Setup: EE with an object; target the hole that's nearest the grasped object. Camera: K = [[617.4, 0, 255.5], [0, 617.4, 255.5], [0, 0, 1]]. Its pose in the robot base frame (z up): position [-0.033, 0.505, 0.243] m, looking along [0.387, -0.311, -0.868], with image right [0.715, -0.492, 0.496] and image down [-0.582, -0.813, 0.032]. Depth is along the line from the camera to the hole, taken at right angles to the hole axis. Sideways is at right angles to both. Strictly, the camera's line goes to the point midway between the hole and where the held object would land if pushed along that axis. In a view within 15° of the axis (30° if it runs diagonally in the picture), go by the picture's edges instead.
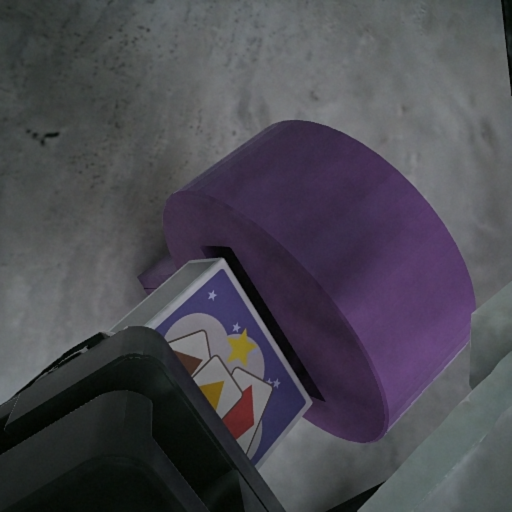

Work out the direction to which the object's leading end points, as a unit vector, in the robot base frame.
[0.99, 0.00, -0.16]
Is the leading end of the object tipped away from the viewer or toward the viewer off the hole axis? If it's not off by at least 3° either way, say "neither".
Away
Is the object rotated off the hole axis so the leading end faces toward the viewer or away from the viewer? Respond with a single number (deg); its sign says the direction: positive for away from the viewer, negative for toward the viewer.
8
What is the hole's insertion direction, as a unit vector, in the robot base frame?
[1.00, 0.00, 0.00]
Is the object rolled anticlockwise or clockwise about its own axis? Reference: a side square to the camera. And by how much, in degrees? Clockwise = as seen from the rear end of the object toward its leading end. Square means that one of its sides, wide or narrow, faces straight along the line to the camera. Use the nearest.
28° clockwise
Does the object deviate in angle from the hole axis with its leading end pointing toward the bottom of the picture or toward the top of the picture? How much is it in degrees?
4° up
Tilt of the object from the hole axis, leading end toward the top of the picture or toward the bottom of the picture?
Up
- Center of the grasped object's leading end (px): (253, 331)
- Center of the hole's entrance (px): (262, 323)
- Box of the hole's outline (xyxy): [198, 245, 326, 402]
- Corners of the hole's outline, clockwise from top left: (198, 245), (230, 246), (326, 402), (288, 387)
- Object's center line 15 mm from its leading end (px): (220, 364)
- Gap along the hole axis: 4 mm
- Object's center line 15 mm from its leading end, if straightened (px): (216, 363)
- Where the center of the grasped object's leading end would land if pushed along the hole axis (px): (262, 323)
